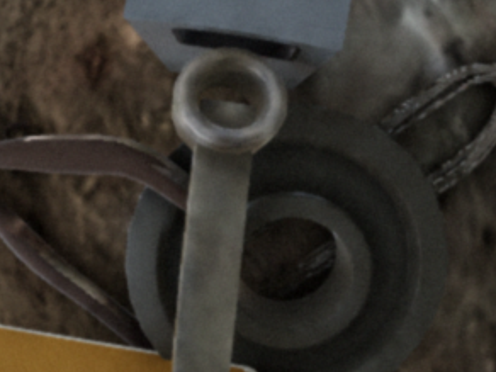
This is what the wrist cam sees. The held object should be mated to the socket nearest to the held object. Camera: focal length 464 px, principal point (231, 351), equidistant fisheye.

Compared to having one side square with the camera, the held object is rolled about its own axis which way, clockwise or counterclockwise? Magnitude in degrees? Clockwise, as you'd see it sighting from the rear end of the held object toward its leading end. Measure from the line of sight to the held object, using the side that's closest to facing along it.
8° clockwise
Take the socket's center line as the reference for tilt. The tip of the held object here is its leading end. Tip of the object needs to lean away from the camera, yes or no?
No
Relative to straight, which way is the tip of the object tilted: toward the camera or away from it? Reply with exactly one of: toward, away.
away
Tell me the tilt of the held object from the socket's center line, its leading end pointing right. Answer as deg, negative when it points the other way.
-4
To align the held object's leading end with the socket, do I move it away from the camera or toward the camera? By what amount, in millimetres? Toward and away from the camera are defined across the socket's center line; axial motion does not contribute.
Can't tell exactly from this view: somewhere between 3 mm toward and 7 mm away. I'd look again from closer, or from another side.
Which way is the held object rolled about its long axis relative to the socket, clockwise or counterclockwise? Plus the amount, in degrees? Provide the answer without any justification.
8° clockwise
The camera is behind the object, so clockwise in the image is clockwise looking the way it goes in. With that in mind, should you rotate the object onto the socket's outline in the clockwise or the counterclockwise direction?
Rotate it in the counterclockwise direction.
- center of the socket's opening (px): (236, 44)
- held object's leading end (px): (232, 58)
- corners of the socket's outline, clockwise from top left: (176, 28), (297, 47), (287, 60), (183, 44)
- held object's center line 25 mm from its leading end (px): (223, 145)
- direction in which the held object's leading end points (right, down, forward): [0.08, -0.99, -0.15]
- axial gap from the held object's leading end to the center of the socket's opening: 5 mm
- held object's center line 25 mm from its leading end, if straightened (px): (216, 148)
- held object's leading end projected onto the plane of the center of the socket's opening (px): (234, 42)
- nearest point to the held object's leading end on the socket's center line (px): (233, 60)
